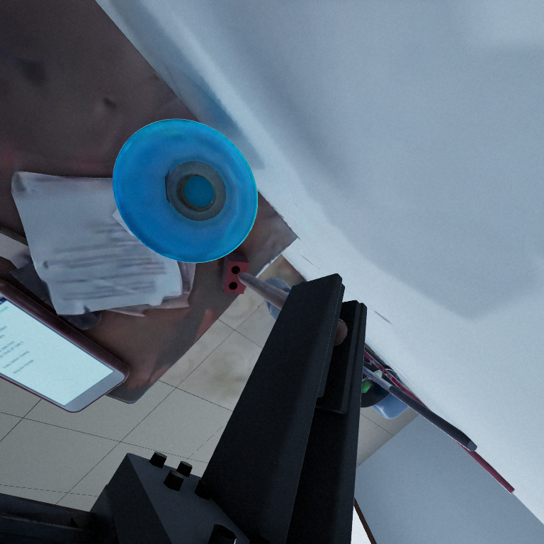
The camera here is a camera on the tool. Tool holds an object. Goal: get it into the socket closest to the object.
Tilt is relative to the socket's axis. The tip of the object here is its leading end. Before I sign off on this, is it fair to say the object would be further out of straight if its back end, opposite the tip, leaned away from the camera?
No

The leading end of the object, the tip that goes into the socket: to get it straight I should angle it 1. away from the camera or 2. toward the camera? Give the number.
2

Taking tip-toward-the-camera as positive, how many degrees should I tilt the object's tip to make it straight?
11.3 degrees

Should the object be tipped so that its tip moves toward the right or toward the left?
Its tip should move toward the right.

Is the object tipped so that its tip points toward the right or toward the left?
Its tip points toward the left.
